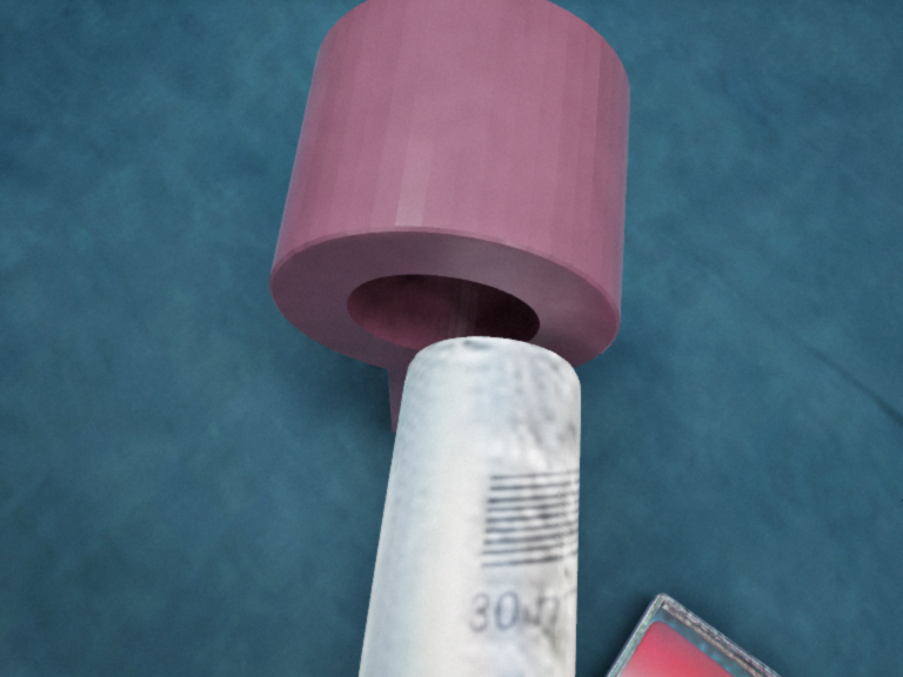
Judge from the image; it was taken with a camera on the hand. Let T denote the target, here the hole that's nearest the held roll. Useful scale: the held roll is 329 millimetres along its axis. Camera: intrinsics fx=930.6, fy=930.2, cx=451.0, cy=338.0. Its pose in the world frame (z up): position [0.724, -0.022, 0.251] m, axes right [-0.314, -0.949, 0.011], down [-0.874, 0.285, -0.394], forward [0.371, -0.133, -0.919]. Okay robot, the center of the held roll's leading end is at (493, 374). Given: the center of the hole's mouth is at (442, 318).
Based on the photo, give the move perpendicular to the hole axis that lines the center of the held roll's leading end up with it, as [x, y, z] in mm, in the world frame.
[4.7, 10.2, 9.6]

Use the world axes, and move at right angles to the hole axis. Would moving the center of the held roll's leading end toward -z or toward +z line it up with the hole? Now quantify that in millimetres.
+z, 10 mm

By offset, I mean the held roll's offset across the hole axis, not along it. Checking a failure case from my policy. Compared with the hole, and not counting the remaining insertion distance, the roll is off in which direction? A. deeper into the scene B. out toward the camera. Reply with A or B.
A

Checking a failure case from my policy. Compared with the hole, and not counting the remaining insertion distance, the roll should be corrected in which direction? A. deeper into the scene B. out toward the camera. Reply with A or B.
B

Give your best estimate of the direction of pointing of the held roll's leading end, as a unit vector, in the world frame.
[0.91, -0.41, -0.09]

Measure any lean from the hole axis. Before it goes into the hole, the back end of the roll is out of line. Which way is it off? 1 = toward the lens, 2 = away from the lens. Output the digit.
1

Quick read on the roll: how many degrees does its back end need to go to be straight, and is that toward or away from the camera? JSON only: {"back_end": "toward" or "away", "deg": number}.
{"back_end": "away", "deg": 5}

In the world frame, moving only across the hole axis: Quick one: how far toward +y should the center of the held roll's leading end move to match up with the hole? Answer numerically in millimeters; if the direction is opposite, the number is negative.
10

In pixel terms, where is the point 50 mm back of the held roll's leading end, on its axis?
(470, 624)

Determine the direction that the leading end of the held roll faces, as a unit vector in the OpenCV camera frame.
[0.10, -0.87, 0.48]

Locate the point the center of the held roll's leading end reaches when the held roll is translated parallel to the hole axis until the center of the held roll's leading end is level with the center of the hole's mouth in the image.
(496, 343)
